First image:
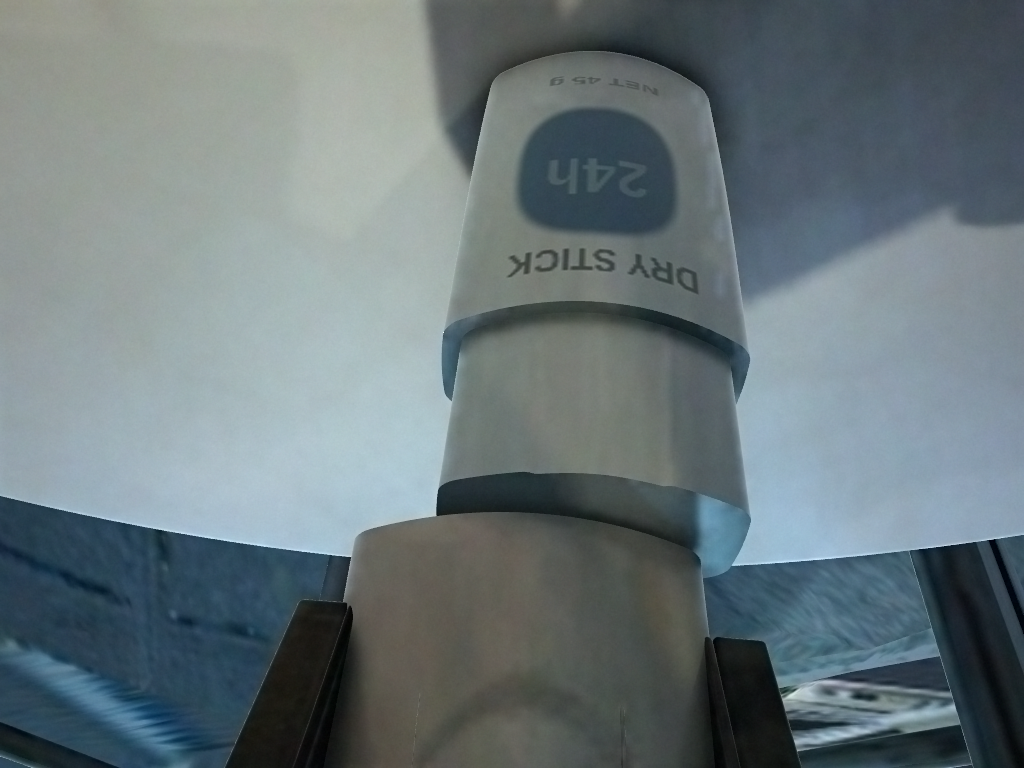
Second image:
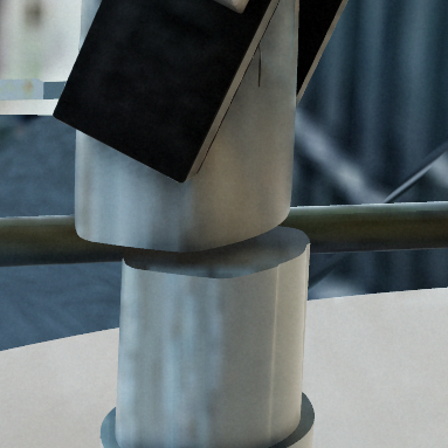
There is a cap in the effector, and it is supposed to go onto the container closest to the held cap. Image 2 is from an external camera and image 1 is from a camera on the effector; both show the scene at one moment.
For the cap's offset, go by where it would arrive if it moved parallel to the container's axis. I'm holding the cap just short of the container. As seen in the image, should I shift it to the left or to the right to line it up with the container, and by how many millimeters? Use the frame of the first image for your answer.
To the right, 8 mm
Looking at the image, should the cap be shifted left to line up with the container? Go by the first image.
No
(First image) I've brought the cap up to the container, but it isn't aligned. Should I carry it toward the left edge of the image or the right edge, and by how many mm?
The right edge, 8 mm
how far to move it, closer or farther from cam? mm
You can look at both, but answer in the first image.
closer, 7 mm
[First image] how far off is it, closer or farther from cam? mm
farther, 7 mm
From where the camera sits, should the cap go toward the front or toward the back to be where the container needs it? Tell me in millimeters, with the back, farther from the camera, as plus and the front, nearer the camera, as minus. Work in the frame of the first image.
-7 mm
